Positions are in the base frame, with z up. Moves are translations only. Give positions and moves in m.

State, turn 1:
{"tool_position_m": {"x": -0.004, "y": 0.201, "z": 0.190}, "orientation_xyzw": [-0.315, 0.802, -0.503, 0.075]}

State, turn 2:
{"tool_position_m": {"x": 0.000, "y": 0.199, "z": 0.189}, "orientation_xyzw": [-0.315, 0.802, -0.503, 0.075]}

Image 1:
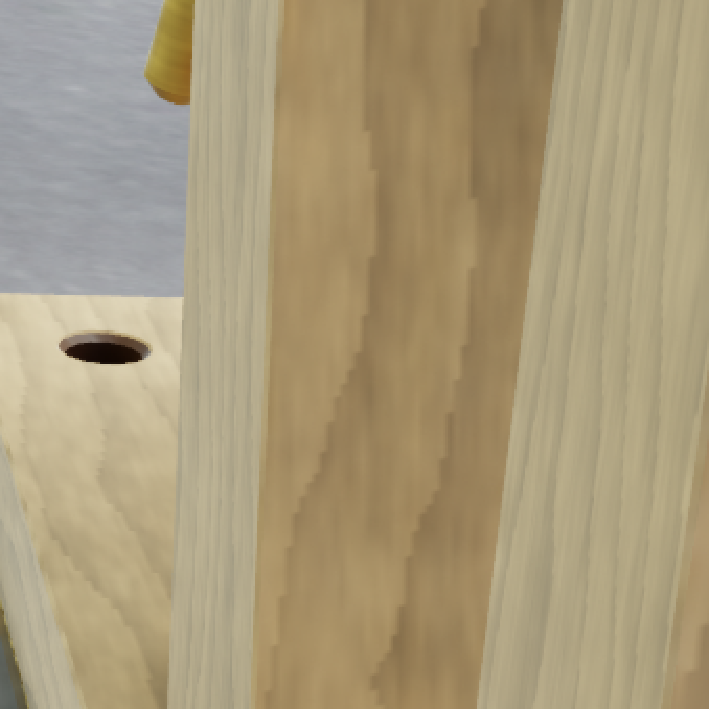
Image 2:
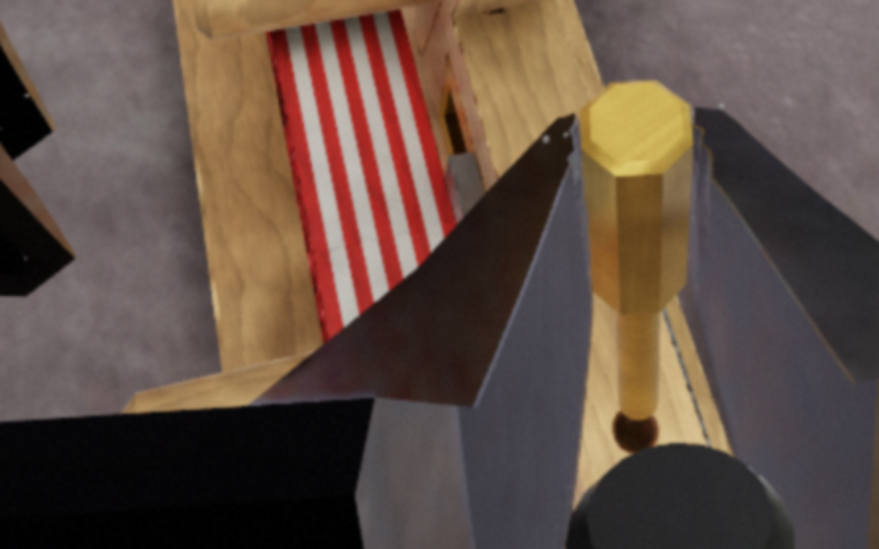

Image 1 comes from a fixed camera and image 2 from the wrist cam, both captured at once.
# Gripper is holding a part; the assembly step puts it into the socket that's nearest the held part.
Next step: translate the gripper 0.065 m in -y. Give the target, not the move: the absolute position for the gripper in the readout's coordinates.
{"x": 0.000, "y": 0.134, "z": 0.189}
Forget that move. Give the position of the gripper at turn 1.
{"x": -0.004, "y": 0.201, "z": 0.190}
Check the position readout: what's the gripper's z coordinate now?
0.189
